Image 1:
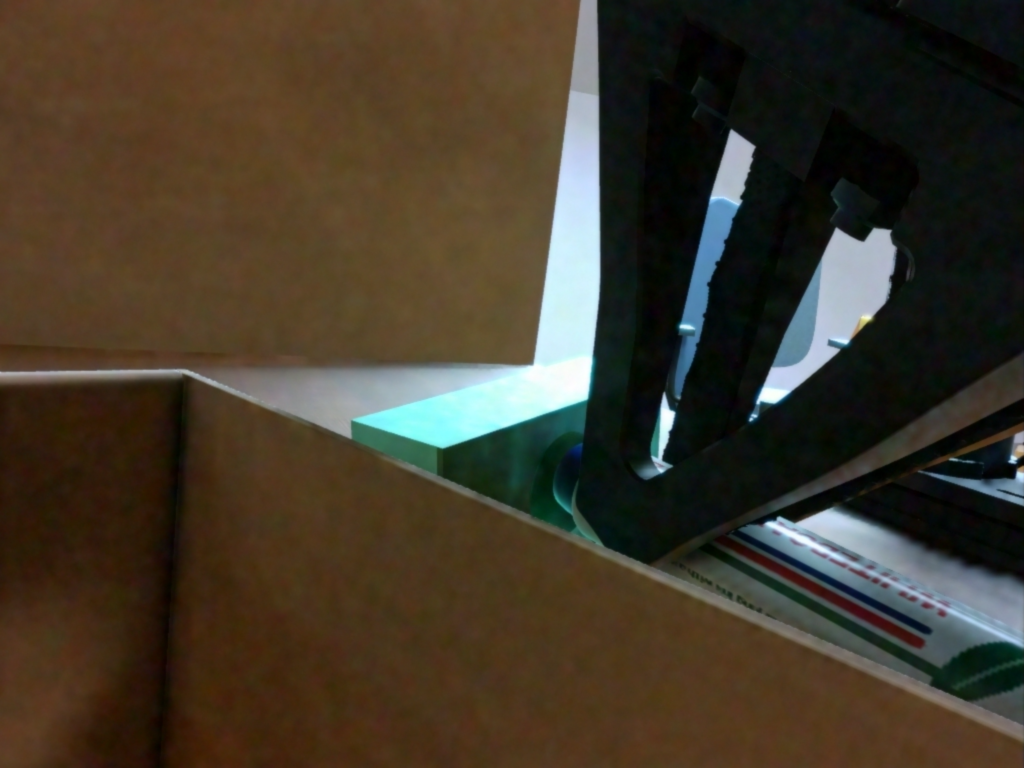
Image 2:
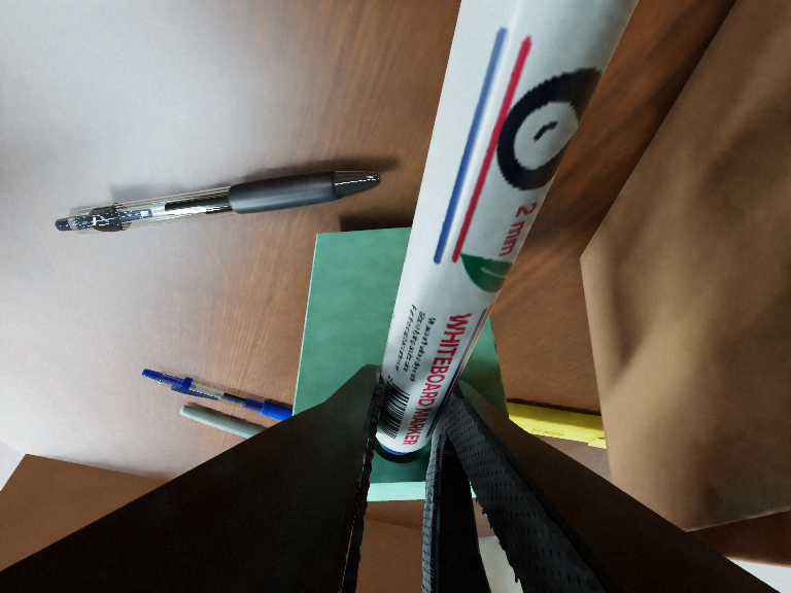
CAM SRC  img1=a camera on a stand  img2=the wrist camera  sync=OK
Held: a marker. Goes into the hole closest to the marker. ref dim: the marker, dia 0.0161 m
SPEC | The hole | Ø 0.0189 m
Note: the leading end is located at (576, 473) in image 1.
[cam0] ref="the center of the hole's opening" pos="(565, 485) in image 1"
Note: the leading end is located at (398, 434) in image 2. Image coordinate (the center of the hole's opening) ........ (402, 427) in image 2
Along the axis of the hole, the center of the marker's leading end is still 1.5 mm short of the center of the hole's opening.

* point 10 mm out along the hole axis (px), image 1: (614, 500)
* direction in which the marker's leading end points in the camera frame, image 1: [-0.60, -0.27, 0.75]
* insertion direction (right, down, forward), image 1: [-0.76, -0.17, 0.63]
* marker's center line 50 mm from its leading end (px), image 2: (437, 319)
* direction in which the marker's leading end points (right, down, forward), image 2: [-0.14, 0.65, 0.74]
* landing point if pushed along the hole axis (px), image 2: (398, 436)
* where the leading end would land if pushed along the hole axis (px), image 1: (569, 471)
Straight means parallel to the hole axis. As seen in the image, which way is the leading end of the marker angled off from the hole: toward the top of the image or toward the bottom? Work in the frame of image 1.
top
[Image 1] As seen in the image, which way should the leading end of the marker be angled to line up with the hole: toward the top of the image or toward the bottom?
bottom
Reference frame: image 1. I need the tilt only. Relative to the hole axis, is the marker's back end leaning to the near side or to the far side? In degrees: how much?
near side, 9°
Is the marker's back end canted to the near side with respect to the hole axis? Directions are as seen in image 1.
yes
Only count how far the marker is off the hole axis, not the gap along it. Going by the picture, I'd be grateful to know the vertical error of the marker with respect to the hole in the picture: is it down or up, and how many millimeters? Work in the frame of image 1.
Up, 2.5 mm
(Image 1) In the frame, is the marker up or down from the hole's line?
It's up from the line in the frame.
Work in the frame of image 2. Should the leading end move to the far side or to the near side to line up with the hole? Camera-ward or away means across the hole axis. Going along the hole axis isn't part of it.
far side
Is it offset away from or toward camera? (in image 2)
Toward
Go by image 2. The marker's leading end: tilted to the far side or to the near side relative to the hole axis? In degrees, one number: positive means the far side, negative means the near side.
-2
